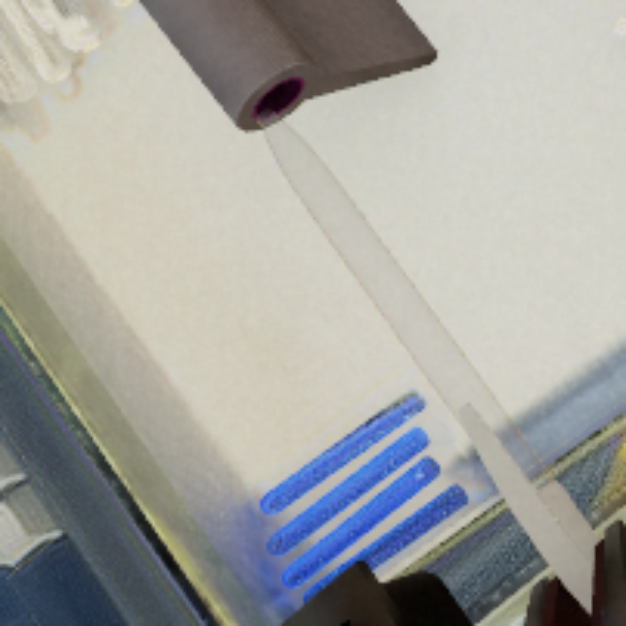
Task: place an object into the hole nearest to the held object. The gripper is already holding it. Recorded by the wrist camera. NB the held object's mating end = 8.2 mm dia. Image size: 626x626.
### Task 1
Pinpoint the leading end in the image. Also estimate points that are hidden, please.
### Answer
(265, 115)
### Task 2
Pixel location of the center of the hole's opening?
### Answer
(278, 98)
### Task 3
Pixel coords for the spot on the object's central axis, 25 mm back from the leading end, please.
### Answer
(327, 201)
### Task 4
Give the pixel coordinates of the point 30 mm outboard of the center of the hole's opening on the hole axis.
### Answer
(362, 205)
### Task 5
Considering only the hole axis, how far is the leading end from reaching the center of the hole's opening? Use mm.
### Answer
2.5 mm
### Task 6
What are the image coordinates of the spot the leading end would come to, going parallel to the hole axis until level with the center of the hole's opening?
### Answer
(258, 106)
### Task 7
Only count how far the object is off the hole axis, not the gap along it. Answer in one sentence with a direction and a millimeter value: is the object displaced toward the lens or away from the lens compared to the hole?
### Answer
It is displaced 3.4 mm toward the lens.
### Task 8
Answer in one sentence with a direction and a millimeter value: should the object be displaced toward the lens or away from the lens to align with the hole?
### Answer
It should be displaced 3.4 mm away from the lens.
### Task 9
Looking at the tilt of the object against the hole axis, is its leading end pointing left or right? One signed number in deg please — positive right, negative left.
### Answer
2
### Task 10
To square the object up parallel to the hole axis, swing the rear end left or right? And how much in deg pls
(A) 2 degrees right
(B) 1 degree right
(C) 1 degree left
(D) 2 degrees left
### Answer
A
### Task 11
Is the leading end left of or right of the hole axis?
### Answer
left
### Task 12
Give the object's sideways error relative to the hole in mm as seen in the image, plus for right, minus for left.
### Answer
-4.6 mm
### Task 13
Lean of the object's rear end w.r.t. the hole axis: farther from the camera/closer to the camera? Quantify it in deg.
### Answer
10 degrees closer
